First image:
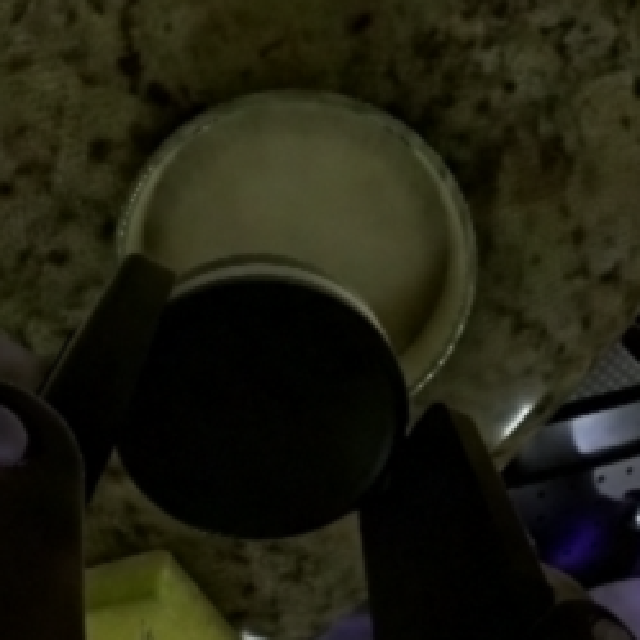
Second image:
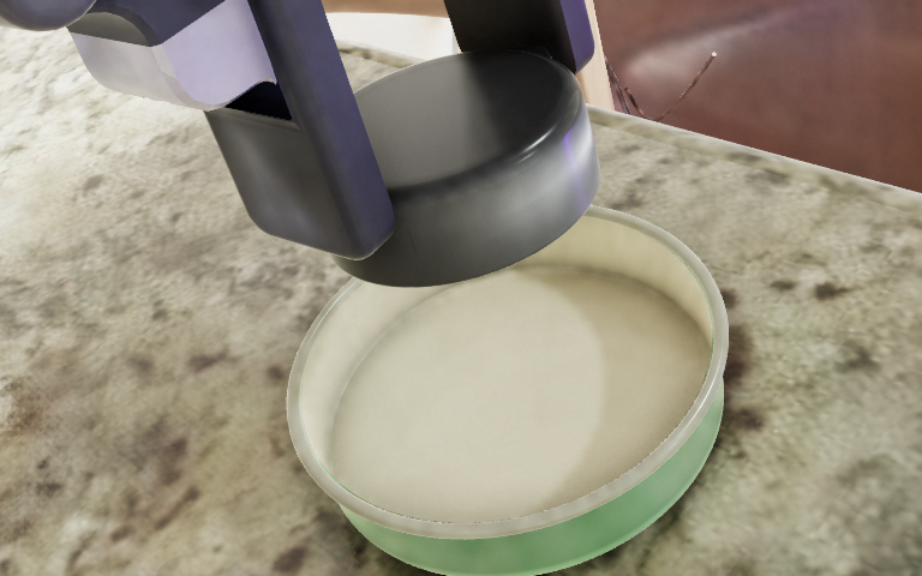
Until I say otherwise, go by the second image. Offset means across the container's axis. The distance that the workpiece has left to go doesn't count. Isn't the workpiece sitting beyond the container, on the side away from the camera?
No
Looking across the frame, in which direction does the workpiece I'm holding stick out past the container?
To the right.
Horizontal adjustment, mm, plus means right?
-1.4 mm
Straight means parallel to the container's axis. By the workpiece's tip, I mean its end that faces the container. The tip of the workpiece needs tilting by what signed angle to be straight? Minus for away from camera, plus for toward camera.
-6°
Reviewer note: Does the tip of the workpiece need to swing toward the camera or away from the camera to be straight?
The tip needs to swing 6° away from the camera.
